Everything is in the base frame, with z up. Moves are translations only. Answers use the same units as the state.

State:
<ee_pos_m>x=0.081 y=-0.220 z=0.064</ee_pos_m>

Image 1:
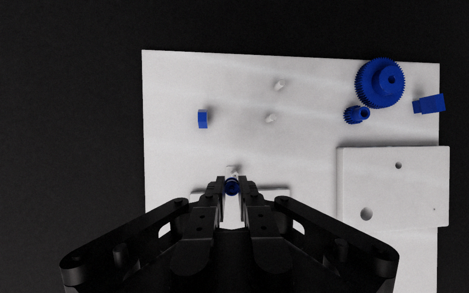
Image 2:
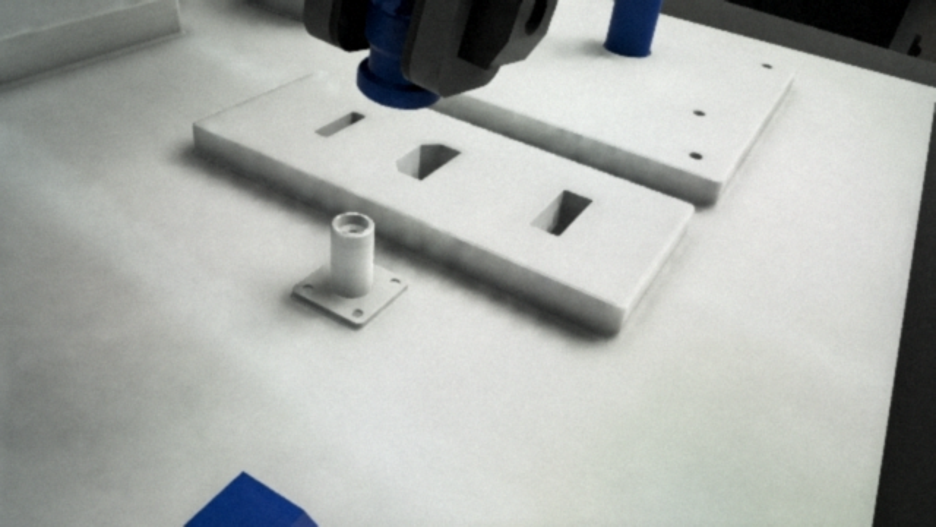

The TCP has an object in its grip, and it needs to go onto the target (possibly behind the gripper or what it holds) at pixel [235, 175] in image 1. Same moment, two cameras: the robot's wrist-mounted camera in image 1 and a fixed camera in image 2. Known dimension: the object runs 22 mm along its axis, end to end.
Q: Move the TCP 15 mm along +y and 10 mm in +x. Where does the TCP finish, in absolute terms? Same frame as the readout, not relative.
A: x=0.091 y=-0.205 z=0.064
